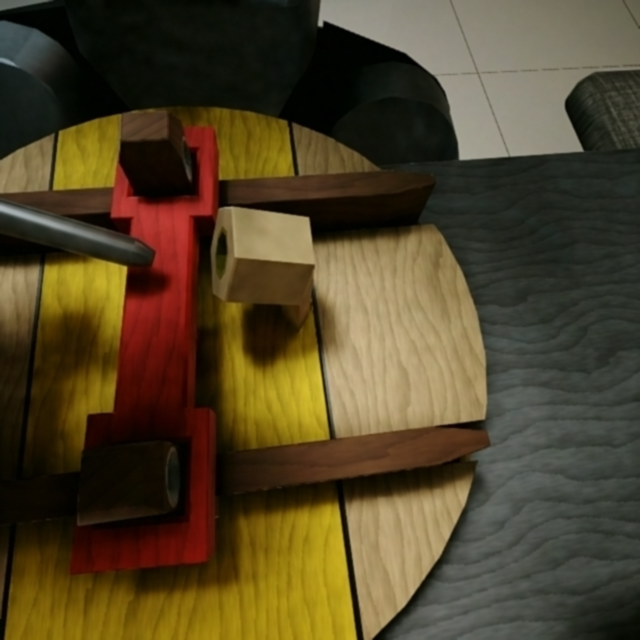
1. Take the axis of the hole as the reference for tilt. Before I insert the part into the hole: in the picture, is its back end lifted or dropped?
Lifted

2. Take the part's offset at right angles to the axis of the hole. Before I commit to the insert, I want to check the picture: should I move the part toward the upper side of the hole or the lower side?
Move it toward the upper side in the picture.

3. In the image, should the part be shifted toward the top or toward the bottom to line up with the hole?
Toward the top

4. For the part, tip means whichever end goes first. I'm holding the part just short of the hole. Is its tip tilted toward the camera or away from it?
Toward the camera.
